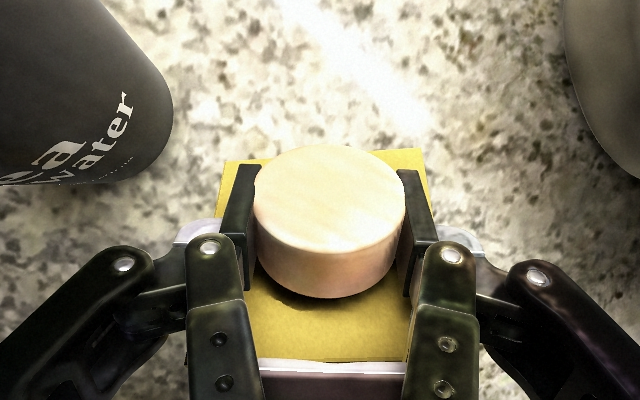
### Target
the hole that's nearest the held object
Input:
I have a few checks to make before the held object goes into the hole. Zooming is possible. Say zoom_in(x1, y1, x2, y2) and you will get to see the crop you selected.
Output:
zoom_in(180, 100, 450, 370)
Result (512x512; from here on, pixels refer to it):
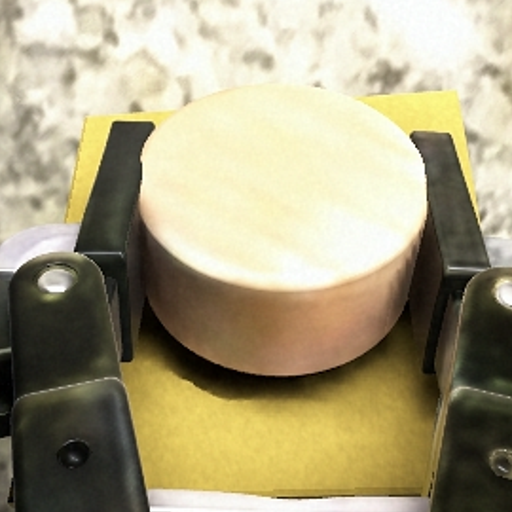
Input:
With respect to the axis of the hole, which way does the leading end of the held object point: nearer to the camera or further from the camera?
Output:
Nearer
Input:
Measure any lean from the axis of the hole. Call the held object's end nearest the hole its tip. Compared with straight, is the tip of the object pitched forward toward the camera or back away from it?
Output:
The tip is pitched forward toward the camera.
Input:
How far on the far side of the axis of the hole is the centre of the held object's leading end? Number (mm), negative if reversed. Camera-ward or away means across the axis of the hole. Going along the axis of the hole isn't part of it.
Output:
-6
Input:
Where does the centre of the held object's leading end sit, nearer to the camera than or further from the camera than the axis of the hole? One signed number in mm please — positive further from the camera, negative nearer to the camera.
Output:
-6
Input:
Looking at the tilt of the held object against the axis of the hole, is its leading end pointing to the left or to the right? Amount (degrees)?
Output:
10 degrees left
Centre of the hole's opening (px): [284, 257]
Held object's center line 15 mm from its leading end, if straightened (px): [266, 215]
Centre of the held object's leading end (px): [276, 265]
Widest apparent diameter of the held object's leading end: 267 px
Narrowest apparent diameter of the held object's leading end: 203 px
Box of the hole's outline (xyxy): [155, 157, 415, 378]
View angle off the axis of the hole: 34 degrees
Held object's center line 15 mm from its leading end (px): [279, 204]
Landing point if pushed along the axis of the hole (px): [280, 284]
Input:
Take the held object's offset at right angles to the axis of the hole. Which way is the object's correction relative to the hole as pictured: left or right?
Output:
Right
